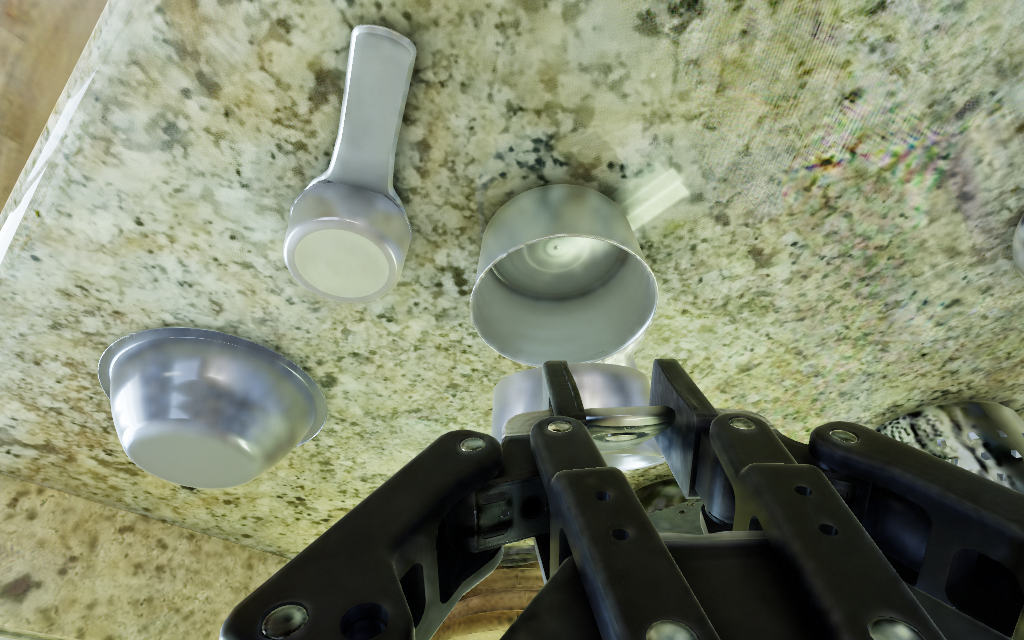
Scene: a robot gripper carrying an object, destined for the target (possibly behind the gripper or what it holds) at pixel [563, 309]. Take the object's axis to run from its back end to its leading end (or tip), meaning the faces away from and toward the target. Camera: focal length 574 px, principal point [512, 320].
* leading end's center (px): [570, 383]
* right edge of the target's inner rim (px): [656, 298]
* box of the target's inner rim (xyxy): [473, 238, 655, 366]
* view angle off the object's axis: 76°
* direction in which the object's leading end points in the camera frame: [-0.04, -0.93, 0.35]
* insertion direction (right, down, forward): [-0.02, -0.72, 0.69]
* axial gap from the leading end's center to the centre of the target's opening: 35.5 mm
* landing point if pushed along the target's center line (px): [563, 323]

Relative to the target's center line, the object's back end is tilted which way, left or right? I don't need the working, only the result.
left

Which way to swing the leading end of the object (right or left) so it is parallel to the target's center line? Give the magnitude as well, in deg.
left, 2°

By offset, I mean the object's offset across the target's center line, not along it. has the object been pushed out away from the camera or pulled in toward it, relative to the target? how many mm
pushed out away from the camera, 9.0 mm

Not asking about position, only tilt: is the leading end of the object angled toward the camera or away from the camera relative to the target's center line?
toward

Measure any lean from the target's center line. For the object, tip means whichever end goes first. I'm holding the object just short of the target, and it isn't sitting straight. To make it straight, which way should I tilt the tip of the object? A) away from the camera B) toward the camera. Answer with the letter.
A
